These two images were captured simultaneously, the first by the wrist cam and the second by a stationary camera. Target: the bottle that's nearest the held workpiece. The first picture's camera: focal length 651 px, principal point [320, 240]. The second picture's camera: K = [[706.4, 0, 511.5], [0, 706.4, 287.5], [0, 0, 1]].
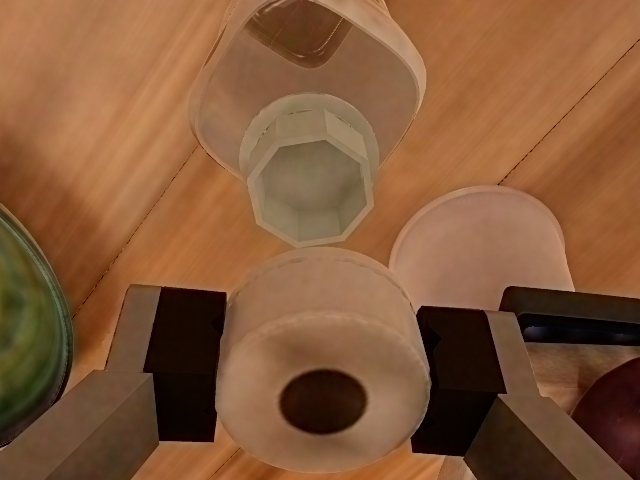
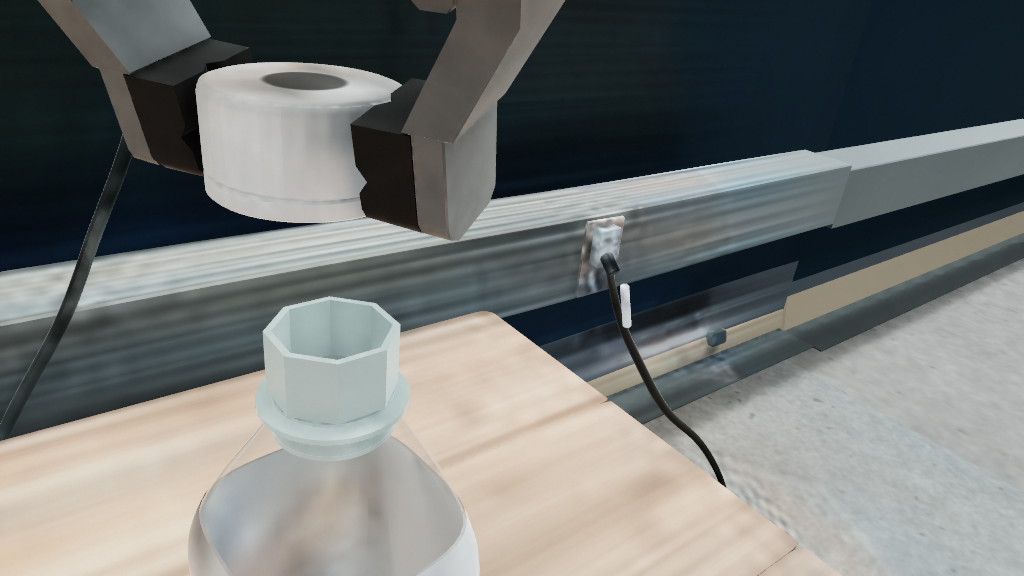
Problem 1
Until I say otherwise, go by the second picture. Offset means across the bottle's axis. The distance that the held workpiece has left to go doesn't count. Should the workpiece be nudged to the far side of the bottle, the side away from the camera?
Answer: Yes
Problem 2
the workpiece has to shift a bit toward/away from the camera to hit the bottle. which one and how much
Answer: away, 8.1 mm
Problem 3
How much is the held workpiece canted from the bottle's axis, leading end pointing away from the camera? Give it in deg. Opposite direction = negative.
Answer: 0.2
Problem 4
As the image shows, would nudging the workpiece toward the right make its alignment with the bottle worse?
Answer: No
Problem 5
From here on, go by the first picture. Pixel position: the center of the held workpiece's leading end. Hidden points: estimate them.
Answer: [319, 326]
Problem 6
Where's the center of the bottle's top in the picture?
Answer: [311, 192]
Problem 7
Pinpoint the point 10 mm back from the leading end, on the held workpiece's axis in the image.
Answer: [321, 367]
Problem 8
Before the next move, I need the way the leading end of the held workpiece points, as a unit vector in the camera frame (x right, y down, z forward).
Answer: [-0.04, -0.51, 0.86]
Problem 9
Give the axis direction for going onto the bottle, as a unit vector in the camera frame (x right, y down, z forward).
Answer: [-0.03, -0.51, 0.86]
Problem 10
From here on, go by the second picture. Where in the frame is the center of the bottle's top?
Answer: [333, 327]
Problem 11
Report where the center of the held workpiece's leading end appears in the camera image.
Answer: [308, 187]
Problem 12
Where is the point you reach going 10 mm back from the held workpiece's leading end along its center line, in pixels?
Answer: [306, 127]
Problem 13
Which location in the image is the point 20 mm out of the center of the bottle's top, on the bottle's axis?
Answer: [332, 234]
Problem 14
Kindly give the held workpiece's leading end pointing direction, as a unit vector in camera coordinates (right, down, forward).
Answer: [-0.10, 0.89, 0.45]
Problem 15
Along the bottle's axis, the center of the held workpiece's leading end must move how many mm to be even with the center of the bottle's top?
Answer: 31.9 mm
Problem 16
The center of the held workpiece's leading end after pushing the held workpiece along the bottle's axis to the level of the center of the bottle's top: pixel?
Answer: [313, 350]
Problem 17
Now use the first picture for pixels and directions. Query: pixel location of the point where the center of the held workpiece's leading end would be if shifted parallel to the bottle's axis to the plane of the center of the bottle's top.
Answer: [313, 231]
